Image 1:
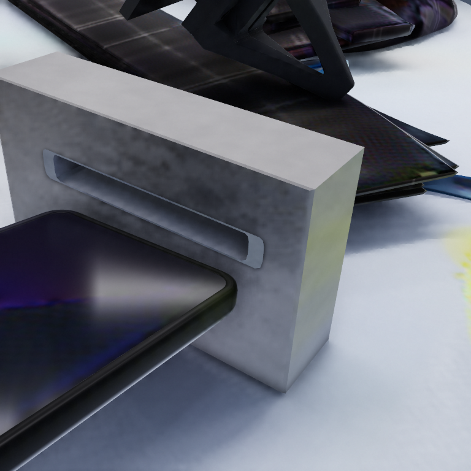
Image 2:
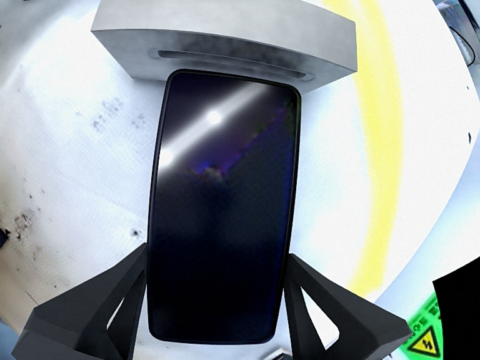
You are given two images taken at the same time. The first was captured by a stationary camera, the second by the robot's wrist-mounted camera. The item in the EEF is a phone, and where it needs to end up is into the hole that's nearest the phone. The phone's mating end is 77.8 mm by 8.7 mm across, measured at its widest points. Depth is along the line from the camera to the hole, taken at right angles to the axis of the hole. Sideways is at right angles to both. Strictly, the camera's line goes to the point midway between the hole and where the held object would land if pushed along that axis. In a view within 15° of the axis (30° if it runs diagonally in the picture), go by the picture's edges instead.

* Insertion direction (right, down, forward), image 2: [0.11, -0.99, -0.11]
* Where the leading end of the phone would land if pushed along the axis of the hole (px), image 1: (154, 244)
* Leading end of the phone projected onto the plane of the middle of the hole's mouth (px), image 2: (237, 71)
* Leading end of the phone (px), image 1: (147, 249)
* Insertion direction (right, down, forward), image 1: [0.55, -0.45, 0.70]
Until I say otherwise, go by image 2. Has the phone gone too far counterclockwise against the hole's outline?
Yes
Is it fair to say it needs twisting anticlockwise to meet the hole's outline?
No
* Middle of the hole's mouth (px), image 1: (142, 204)
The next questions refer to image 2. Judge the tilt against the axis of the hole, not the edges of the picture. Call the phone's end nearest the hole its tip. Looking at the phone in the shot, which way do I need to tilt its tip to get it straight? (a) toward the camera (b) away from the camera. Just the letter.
a
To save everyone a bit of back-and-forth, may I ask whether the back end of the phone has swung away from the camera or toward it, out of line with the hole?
Toward
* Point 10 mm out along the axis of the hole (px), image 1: (121, 217)
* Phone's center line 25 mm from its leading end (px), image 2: (232, 117)
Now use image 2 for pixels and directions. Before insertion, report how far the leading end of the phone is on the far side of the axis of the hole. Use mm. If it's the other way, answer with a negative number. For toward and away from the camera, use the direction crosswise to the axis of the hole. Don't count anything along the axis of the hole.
14.2
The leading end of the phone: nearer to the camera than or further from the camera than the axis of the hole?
Further
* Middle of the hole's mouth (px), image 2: (234, 61)
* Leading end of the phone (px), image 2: (237, 76)
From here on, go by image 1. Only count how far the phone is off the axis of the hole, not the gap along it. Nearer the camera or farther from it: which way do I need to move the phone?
Nearer the camera.
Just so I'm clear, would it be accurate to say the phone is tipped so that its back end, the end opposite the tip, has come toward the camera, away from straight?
Yes
